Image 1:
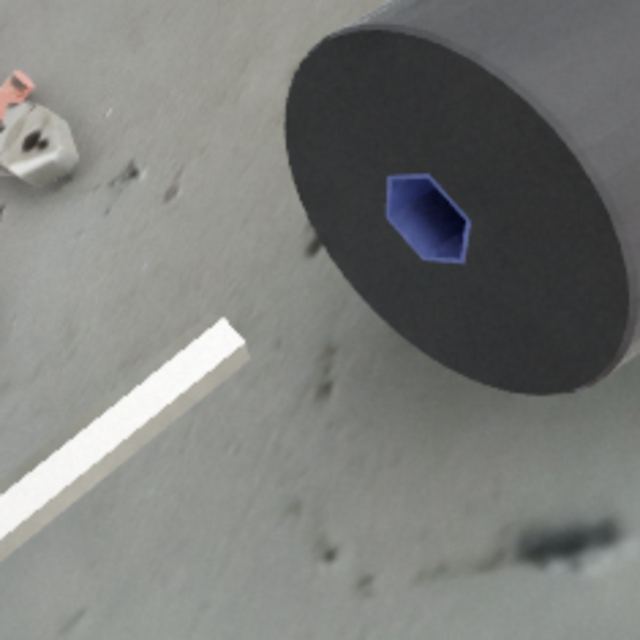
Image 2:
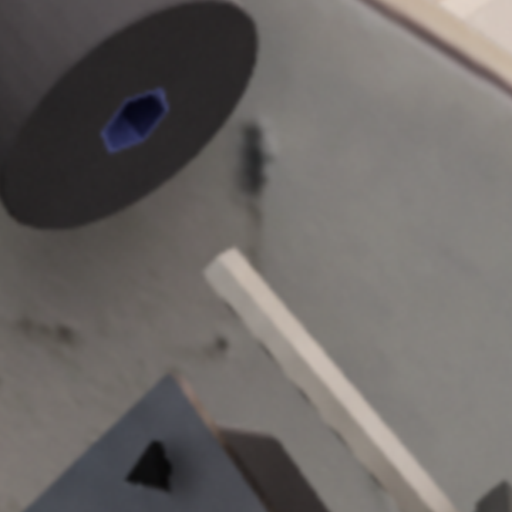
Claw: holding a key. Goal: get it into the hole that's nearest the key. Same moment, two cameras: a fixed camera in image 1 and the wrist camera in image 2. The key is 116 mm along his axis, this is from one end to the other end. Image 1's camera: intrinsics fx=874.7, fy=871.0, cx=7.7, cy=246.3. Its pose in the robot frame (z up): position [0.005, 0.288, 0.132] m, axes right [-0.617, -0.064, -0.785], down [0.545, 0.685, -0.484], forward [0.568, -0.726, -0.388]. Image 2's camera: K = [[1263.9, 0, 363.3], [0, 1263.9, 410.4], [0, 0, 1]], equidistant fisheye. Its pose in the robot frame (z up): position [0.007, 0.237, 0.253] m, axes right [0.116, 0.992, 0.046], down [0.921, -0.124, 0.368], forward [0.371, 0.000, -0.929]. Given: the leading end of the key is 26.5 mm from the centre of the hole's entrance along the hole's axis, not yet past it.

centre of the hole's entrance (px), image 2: (135, 120)
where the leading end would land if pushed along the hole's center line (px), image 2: (121, 146)

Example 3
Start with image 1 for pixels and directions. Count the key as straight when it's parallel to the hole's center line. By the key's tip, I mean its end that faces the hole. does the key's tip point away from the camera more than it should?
no

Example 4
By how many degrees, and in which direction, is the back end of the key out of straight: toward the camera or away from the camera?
6°, away from the camera
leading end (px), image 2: (218, 262)
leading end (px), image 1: (230, 335)
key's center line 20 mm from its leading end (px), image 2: (302, 360)
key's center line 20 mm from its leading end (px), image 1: (101, 441)

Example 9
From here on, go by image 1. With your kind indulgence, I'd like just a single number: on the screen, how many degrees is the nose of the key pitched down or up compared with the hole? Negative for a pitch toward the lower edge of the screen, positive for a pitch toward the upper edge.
+7°

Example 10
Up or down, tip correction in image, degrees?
Down 7°

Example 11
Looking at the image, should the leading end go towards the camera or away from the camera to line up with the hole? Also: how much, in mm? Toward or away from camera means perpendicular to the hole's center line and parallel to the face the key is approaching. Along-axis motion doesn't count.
5.5 mm towards

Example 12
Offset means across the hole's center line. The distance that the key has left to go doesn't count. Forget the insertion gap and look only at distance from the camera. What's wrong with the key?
Too far from the camera.
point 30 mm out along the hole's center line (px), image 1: (223, 347)
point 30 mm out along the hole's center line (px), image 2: (248, 253)
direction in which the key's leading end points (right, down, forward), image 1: [0.78, -0.61, 0.12]
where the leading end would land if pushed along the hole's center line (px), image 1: (399, 227)
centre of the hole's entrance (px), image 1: (425, 218)

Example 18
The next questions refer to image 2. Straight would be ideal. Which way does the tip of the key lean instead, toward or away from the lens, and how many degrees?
Toward the lens, 9°
